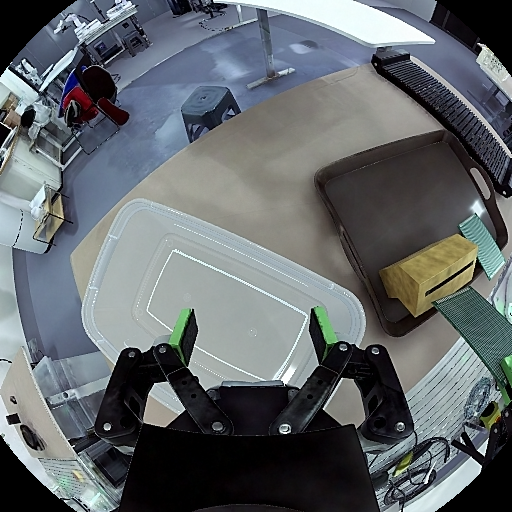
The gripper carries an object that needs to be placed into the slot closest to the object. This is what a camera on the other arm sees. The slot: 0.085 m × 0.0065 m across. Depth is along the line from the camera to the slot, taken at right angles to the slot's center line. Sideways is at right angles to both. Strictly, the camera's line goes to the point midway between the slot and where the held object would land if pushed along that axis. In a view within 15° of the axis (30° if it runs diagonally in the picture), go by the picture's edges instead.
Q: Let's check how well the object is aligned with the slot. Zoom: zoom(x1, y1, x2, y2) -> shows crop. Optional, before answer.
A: zoom(350, 200, 500, 350)
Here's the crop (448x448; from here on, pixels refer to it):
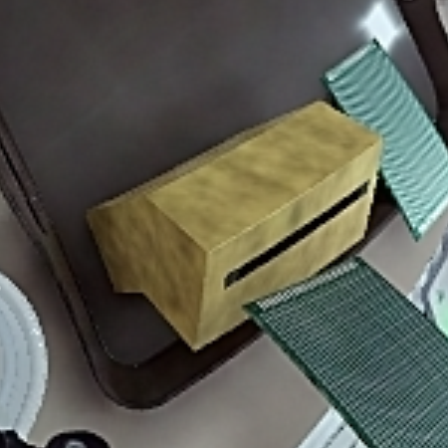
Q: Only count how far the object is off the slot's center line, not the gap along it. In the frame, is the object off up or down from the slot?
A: down
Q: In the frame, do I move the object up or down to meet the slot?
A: up
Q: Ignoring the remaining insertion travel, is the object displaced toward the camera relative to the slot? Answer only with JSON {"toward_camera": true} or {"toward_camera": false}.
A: {"toward_camera": true}
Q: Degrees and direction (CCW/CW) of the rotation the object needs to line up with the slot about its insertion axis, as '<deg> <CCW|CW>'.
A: 15.2 CCW
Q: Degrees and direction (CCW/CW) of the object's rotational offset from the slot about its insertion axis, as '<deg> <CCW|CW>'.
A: 15.2 CW
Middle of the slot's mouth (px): (304, 231)
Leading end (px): (306, 280)
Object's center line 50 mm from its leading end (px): (390, 361)
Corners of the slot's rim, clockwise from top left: (238, 268), (361, 186), (358, 198), (236, 280)
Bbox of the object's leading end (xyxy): [242, 255, 357, 308]
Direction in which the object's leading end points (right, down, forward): [-0.08, -0.45, 0.89]
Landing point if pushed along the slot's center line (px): (270, 248)
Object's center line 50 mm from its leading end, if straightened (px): (390, 361)
